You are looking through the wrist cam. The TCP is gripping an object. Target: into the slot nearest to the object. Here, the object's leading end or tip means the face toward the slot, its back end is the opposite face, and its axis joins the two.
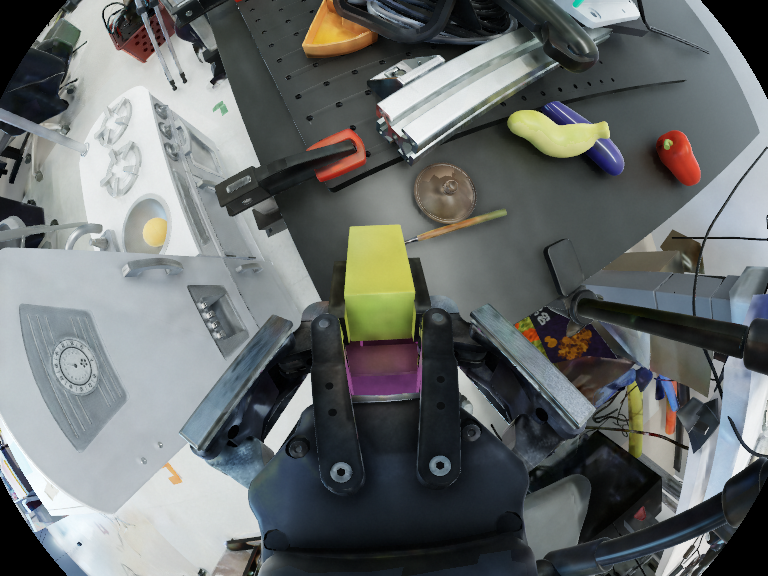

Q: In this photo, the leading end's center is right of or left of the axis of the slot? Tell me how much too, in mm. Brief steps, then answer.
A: Leading end at (378, 298), slot at (387, 305)
Gap along the axis ≈ 5.5 mm
Pushed straight in, it lands at (378, 306)
Its miss has a component of 8.8 px left
Scale that way ≈ 1.78 px/mm
Offset = 8.8 / 1.78 = 4.9 mm
Answer: Left, 4.9 mm

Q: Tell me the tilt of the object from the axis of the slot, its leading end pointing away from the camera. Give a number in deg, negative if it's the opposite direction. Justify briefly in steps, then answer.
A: If it were straight, the object would be seen about 53° from end-on
It's seen about 48° from end-on
Its back end leans 53 - 48 = 5° towards the camera, so its leading end points away from the camera
Answer: 5

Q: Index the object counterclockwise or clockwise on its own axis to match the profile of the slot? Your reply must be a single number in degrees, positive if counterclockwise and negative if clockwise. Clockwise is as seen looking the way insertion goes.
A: -1

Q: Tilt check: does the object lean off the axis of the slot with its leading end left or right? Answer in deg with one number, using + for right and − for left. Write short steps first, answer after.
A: Leading end at (378, 298)
20 mm back along its center line: (377, 269)
If it were straight, that would be at (377, 267)
The difference has a component of 0.3 px right
At about 1.96 px/mm, that's 0.3 / 1.96 = 0.2 mm
Its back end leans asin(0.2 / 20) = 1° that way, so its leading end points left
Answer: -1

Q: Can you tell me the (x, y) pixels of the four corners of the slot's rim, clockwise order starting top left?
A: (361, 277), (408, 275), (421, 343), (360, 346)

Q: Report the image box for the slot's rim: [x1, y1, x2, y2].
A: [360, 275, 421, 346]

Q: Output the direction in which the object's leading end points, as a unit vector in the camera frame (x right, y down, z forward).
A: [0.01, 0.77, 0.64]

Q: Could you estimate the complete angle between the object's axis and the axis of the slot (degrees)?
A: 5 deg
